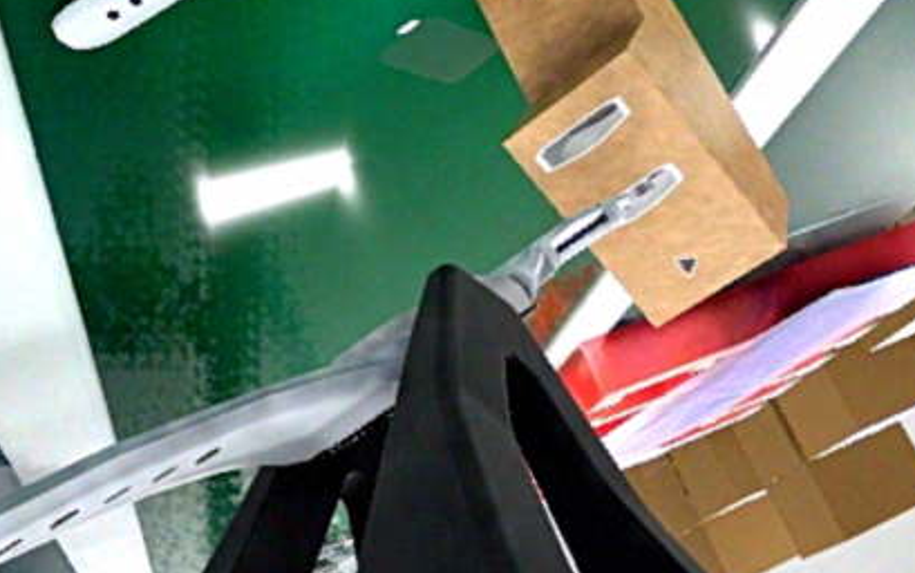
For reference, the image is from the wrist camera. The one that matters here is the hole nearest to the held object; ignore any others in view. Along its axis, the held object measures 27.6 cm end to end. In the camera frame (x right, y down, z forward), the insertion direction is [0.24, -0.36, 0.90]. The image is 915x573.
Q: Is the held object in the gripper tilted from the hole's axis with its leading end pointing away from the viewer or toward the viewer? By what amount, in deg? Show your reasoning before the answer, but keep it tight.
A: Leading end at x=620, y=207
50 mm back along its center line: x=560, y=242
If it were straight, that would be at x=581, y=304
The difference has a component of 45.7 px toward the viewer
At about 4.42 px/mm, that's 45.7 / 4.42 = 10.3 mm
Its tail end leans asin(10.3 / 50) = 12° that way, so its leading end points away from the viewer
Final answer: away, 12°
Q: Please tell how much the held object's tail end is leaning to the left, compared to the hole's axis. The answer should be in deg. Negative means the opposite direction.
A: 9
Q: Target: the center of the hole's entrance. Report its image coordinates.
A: x=635, y=201
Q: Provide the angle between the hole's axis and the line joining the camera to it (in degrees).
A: 24°
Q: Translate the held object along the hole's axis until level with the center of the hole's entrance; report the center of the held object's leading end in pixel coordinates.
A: x=626, y=192
